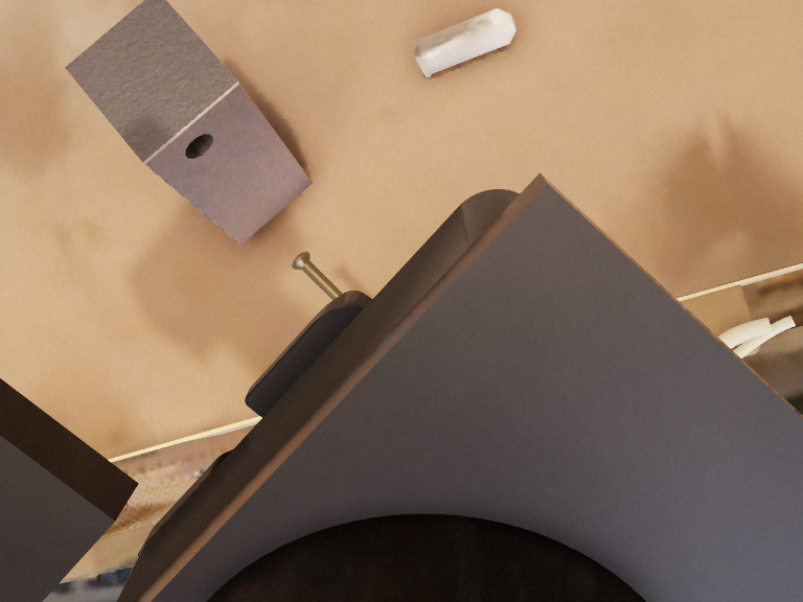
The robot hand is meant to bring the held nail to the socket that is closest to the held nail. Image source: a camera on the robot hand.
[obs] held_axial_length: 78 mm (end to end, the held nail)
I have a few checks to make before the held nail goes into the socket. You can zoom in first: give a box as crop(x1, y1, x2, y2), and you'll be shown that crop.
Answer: crop(130, 110, 360, 340)
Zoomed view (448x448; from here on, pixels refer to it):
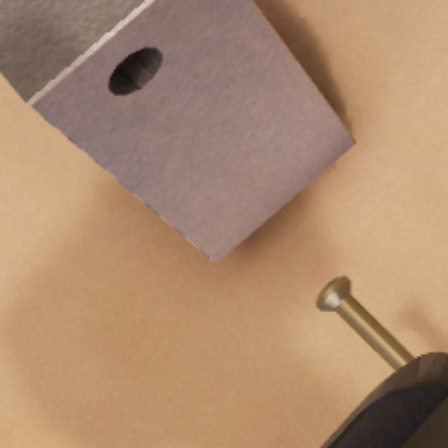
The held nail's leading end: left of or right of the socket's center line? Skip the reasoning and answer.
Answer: Right
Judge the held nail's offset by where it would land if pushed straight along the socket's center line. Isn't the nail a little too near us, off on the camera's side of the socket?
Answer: No
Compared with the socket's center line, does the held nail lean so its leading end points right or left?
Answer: Left
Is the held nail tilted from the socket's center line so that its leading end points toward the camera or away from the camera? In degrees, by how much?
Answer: 9 degrees toward
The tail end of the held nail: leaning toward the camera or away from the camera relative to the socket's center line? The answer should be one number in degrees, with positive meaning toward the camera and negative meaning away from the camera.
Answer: -9
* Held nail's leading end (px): (327, 287)
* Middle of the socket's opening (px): (135, 71)
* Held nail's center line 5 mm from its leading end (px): (360, 320)
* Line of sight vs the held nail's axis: 78 degrees
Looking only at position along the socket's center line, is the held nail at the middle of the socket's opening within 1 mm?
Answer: No
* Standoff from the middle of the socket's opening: 33.6 mm
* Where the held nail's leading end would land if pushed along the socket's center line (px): (147, 75)
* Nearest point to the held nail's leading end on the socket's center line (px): (318, 286)
